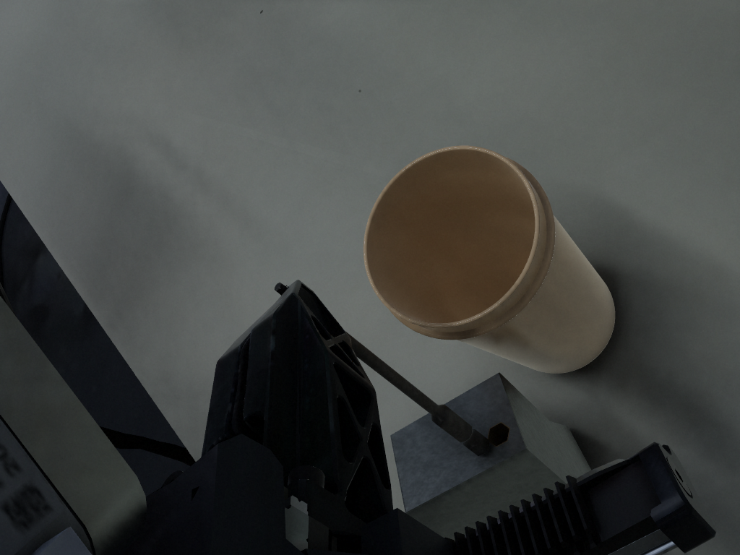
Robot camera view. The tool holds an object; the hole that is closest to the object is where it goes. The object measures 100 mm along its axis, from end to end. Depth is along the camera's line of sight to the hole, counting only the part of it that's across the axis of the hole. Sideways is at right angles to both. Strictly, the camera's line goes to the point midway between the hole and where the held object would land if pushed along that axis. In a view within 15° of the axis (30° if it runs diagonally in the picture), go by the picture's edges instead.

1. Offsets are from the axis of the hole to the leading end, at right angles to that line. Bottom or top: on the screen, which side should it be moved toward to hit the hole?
top
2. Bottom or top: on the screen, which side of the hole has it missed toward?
bottom
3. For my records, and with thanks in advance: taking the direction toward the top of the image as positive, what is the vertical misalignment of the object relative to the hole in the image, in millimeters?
-7 mm
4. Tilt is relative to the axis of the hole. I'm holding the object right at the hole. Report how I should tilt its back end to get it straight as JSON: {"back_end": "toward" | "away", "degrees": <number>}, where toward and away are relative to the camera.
{"back_end": "away", "degrees": 2}
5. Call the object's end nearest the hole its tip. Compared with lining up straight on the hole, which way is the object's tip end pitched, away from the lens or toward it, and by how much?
Away from the lens, 2°
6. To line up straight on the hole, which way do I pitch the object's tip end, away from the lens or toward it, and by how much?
Toward the lens, 2°
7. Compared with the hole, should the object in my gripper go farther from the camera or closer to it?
It should go closer to the camera.
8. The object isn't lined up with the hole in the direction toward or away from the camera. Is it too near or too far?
Too far
